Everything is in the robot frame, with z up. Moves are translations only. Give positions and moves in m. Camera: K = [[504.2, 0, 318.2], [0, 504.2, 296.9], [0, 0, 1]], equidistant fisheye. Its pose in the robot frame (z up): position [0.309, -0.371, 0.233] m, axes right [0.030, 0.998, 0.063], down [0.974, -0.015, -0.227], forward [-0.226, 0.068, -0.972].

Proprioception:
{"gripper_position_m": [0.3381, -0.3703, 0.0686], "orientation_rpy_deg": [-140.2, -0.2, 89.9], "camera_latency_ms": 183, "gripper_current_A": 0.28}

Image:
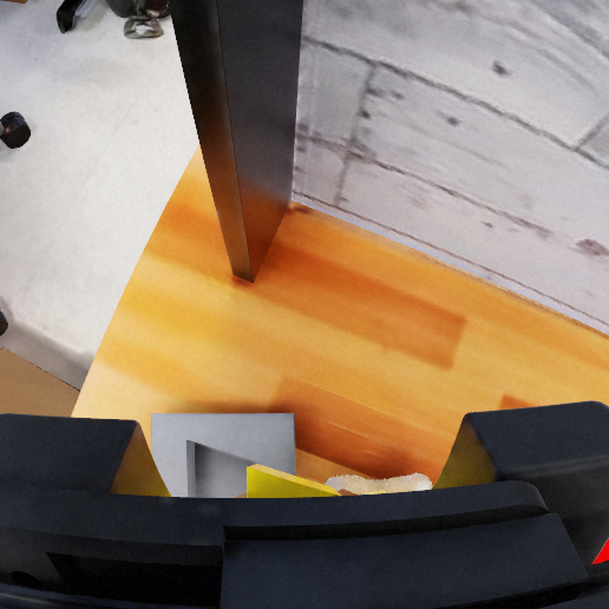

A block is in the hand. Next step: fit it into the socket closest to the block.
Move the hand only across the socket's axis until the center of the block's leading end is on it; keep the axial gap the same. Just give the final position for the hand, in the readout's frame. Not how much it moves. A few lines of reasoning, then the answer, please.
Now at [0.3381, -0.3703, 0.0686]
Move by [-0.0055, -0.0287, 0.0000]
x: 0.3381 - 0.0055 = 0.3326
y: -0.3703 - 0.0287 = -0.3990
z: 0.0686 + 0.0000 = 0.0686
Answer: [0.3326, -0.3990, 0.0686]
